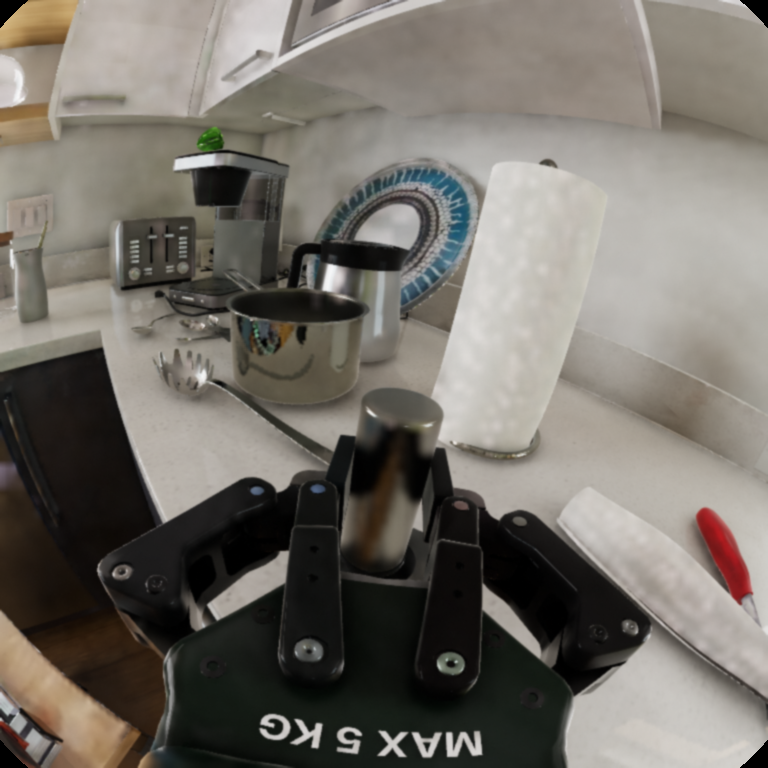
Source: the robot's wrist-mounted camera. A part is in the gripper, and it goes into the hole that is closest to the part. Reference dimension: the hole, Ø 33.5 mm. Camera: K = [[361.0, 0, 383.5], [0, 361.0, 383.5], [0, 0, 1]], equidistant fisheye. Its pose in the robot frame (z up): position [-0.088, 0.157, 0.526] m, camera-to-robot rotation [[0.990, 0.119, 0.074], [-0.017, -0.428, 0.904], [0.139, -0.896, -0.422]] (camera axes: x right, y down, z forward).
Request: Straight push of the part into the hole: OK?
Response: No. Swing the part's top 4° towards the camera, pivoting on its leading end. Shift the part 5.8 mm right. Then slide it straight in.
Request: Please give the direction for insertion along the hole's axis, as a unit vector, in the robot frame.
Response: [0.00, 0.00, -1.00]
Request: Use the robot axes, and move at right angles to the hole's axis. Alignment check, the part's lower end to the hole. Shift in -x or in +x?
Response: +x
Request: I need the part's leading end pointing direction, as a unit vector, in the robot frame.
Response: [-0.03, -0.06, -1.00]
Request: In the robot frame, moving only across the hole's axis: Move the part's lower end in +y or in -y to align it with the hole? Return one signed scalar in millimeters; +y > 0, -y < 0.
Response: -0.7
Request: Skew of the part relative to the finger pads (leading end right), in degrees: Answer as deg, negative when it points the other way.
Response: -3
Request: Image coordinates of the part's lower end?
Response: (371, 552)
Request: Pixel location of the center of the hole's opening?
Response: (382, 558)
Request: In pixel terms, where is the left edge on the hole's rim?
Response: (349, 551)
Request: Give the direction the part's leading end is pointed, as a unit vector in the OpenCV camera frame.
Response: [-0.16, 0.92, 0.36]
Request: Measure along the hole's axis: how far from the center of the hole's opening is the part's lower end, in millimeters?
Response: 3.5 mm
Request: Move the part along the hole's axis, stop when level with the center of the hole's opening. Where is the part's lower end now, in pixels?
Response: (370, 556)
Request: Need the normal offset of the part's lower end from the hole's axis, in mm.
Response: 5.8
